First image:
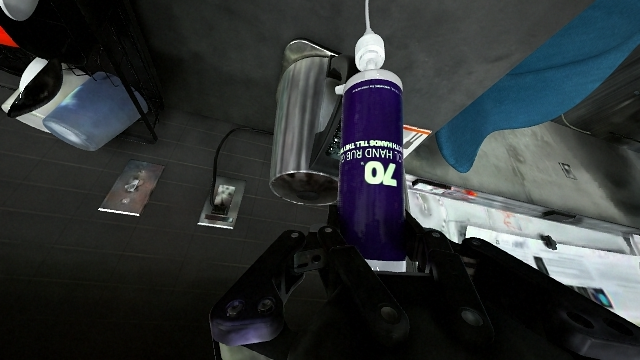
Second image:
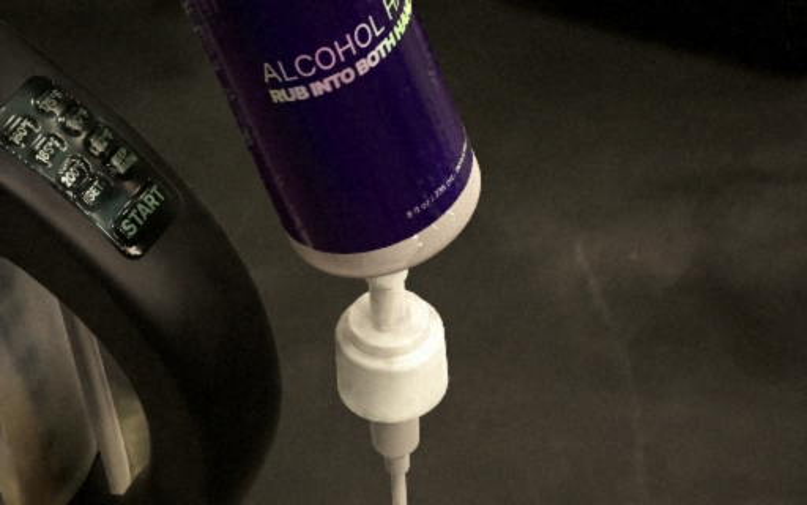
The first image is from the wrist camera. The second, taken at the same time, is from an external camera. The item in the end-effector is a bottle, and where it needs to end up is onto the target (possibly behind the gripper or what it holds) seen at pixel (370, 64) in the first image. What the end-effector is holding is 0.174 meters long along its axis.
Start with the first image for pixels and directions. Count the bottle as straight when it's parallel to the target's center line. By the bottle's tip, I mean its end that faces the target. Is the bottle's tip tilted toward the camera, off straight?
Yes.
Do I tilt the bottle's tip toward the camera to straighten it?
No.
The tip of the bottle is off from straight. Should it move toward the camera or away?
away
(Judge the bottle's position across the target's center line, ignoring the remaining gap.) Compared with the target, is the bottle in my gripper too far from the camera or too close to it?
It's too close to the camera.
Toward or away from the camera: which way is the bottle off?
Toward the camera
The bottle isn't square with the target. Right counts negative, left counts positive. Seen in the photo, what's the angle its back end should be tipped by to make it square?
-4°
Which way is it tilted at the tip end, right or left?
right
